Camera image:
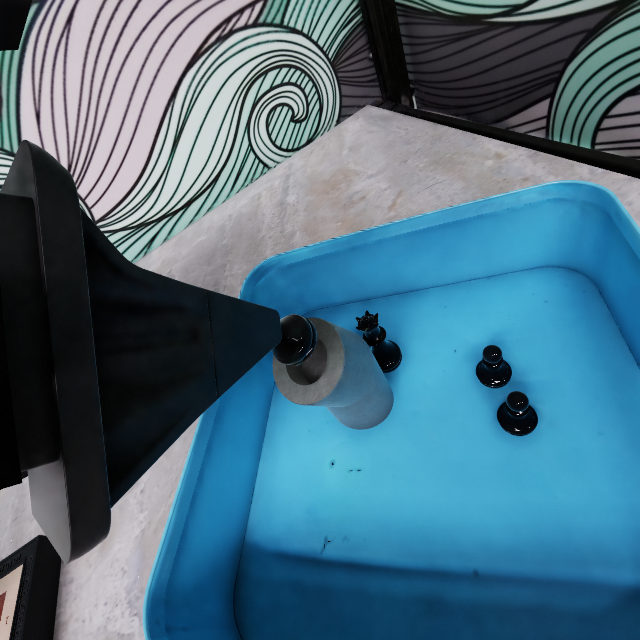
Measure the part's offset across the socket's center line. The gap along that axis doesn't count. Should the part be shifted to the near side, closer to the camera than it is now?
No
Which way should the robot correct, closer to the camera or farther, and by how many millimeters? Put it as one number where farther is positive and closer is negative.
+2 mm
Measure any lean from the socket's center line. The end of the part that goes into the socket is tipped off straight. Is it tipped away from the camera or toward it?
toward
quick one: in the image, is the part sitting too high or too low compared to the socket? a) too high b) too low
a
